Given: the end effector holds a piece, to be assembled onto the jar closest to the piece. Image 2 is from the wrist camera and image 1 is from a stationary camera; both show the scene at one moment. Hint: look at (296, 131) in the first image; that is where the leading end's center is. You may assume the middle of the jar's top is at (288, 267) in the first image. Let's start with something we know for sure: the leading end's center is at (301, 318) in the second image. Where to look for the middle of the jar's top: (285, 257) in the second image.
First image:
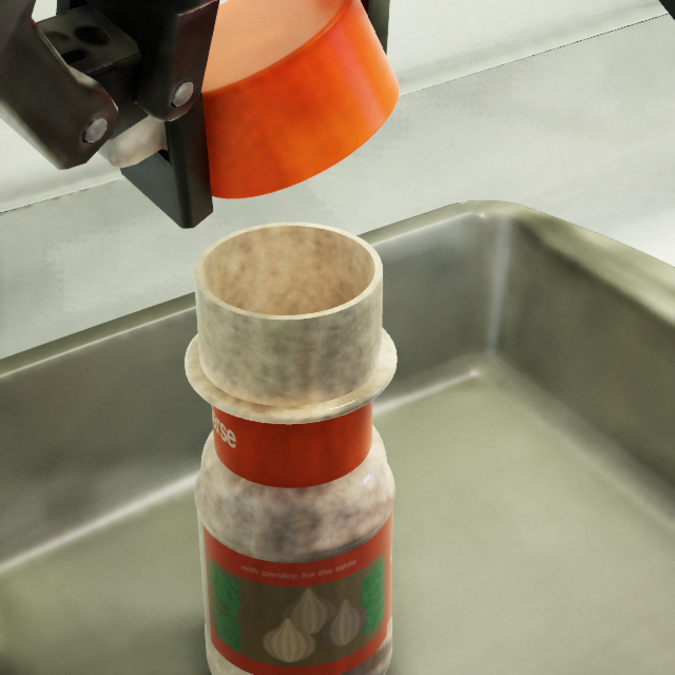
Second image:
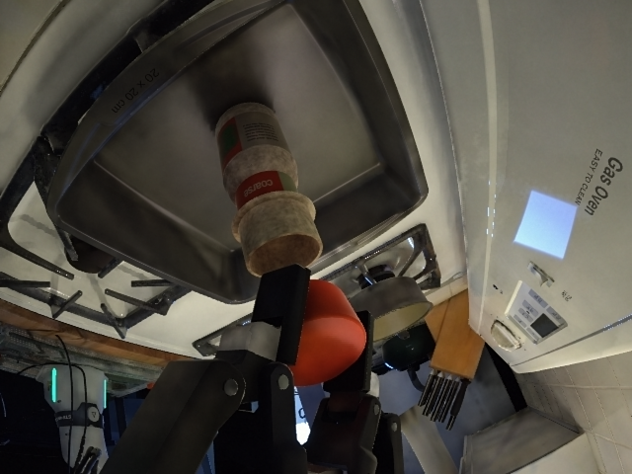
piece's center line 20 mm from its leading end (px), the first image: (251, 43)
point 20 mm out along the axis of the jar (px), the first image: (285, 181)
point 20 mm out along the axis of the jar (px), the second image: (295, 294)
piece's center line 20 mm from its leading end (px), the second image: (314, 350)
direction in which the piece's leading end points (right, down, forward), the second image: [-0.31, -0.48, 0.82]
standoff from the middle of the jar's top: 31 mm
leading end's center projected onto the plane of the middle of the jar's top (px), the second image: (284, 260)
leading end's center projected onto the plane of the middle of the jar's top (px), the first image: (299, 268)
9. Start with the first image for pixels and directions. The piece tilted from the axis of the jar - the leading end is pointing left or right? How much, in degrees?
right, 24°
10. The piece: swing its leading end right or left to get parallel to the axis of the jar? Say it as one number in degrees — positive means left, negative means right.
24
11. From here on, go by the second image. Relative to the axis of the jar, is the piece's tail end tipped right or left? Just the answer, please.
right
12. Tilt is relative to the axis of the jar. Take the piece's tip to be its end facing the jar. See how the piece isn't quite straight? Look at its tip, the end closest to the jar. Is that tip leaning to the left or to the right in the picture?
Left
